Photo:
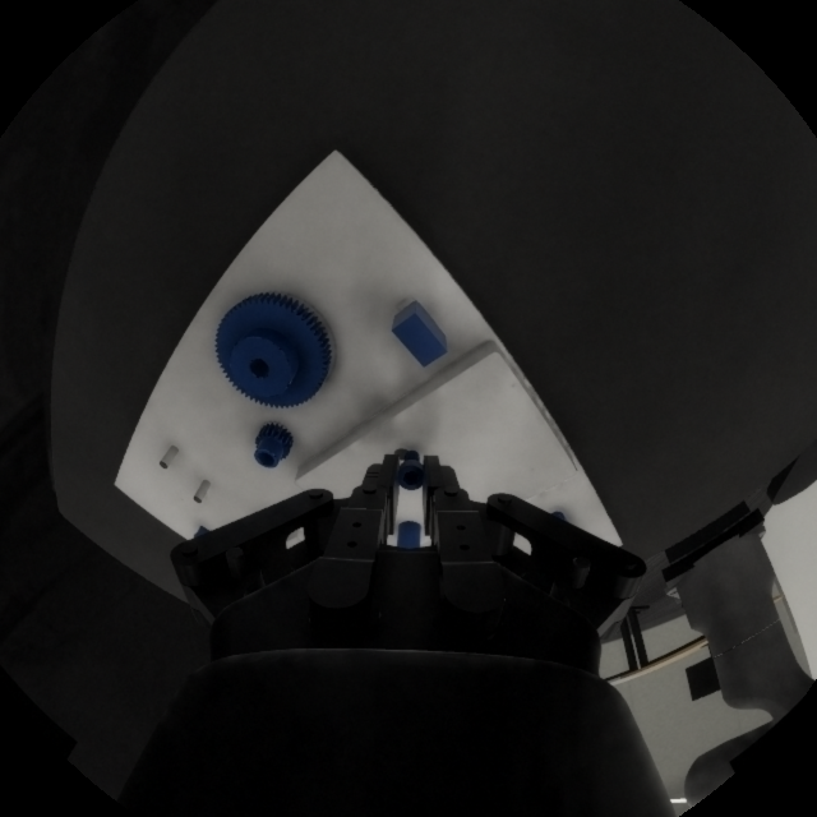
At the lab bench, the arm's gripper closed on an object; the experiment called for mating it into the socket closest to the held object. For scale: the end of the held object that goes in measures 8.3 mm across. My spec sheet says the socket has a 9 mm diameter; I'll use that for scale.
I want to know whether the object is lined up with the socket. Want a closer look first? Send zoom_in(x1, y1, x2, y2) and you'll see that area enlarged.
zoom_in(350, 420, 480, 550)
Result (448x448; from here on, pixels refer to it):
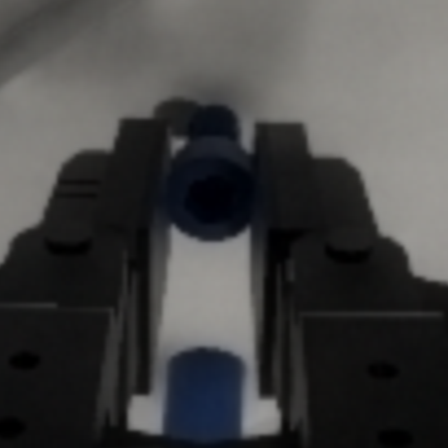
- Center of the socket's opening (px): [179, 119]
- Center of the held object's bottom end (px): [213, 128]
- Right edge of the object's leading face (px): [240, 130]
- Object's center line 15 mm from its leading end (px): [211, 164]
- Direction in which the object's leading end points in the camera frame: [0.03, -0.21, 0.98]
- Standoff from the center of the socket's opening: 4 mm
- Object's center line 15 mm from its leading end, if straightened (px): [209, 198]
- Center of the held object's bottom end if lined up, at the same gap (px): [177, 137]
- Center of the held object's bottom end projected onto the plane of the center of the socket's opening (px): [214, 109]
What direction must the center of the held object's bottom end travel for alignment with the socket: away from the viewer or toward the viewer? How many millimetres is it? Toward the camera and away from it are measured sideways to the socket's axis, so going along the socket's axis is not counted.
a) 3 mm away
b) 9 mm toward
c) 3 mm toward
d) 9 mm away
a
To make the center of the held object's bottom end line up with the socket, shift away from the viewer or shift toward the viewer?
Away
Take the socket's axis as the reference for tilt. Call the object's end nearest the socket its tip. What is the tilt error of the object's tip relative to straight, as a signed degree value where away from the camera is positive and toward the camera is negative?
+24°
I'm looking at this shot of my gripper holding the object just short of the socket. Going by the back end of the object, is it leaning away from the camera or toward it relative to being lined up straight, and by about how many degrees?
Toward the camera, 24°
